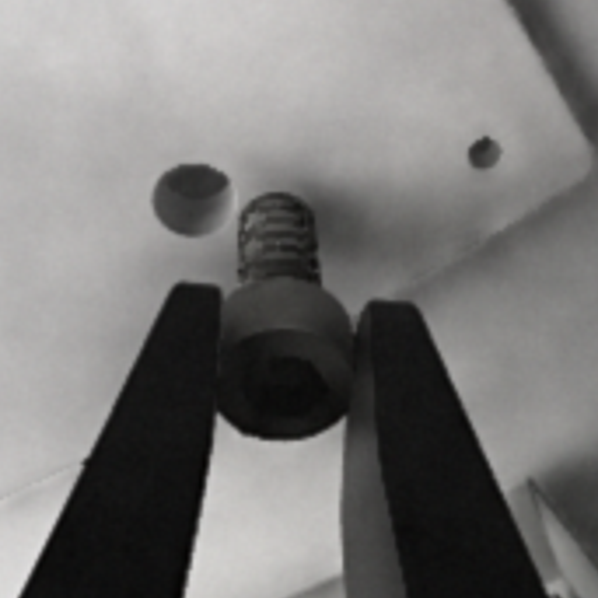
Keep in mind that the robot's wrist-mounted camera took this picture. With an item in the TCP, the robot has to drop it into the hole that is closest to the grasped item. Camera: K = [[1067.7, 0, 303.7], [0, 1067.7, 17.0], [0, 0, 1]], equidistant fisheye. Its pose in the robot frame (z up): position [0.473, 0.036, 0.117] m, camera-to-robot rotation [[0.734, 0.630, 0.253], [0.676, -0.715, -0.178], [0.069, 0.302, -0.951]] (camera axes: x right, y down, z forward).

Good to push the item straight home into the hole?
Not yet. Move the item 8.7 mm to the left and 1.5 mm nearer to the camera. Then push it straight in.
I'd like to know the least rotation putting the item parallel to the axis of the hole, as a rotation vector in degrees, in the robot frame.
[-2, 0, 0]
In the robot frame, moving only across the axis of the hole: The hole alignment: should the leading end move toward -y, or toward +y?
-y
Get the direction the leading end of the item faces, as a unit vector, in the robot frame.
[0.00, 0.03, -1.00]
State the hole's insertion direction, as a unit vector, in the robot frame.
[0.00, 0.00, -1.00]
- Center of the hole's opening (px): (194, 201)
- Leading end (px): (276, 222)
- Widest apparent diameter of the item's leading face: 77 px
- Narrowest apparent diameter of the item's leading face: 65 px
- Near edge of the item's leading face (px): (276, 188)
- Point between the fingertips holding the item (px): (273, 315)
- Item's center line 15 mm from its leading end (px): (279, 300)
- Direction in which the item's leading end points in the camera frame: [-0.05, -0.33, 0.94]
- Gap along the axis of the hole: 2.3 mm
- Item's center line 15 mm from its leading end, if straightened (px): (283, 297)
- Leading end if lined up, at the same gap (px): (194, 211)
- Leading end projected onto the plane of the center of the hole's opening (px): (275, 212)
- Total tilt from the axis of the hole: 2°
